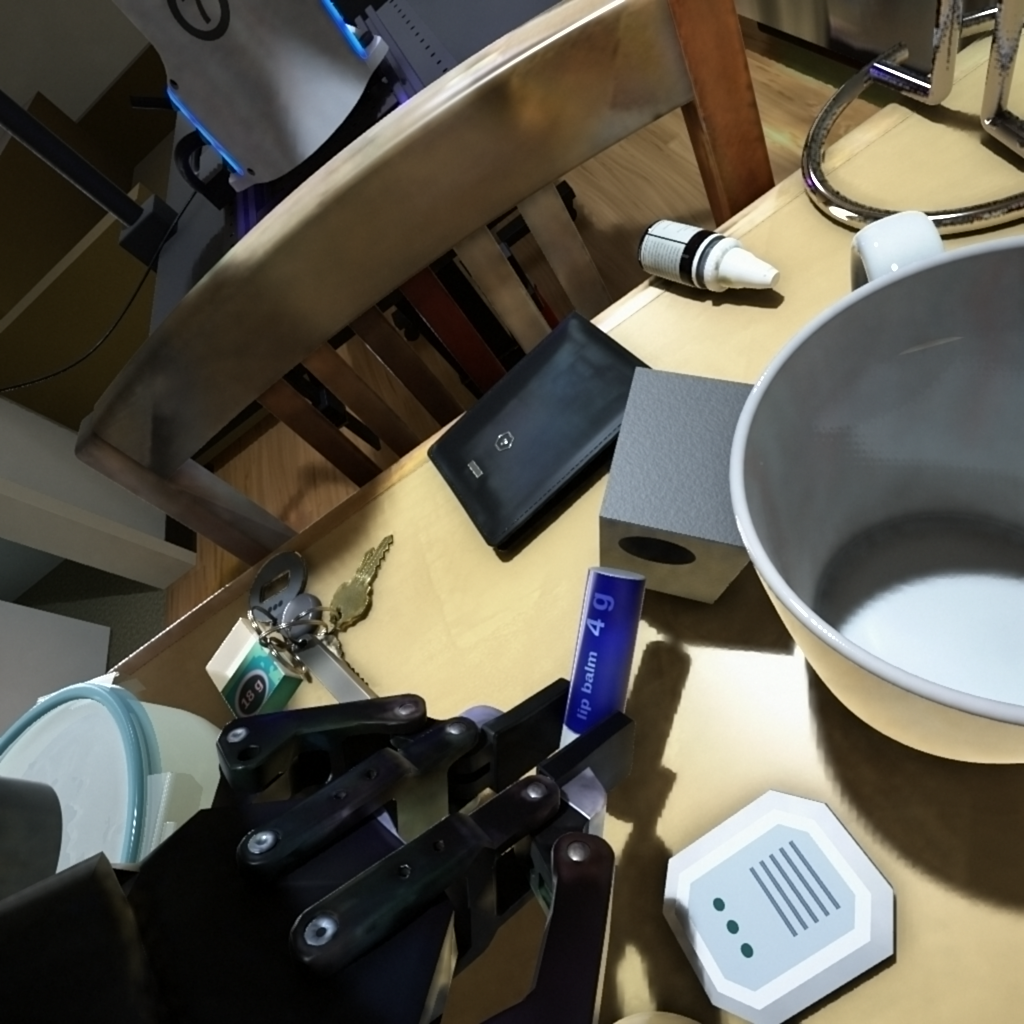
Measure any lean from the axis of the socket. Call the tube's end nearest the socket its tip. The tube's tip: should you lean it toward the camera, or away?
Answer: away
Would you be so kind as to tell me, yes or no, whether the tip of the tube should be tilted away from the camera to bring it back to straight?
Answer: Yes
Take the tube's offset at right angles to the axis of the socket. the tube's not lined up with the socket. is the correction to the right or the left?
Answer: to the right
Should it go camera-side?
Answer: Yes.
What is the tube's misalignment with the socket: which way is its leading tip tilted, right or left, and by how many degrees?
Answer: Left, 3 degrees
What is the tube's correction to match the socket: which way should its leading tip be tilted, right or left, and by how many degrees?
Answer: Right, 3 degrees
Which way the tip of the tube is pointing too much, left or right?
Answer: It points too much to the left.
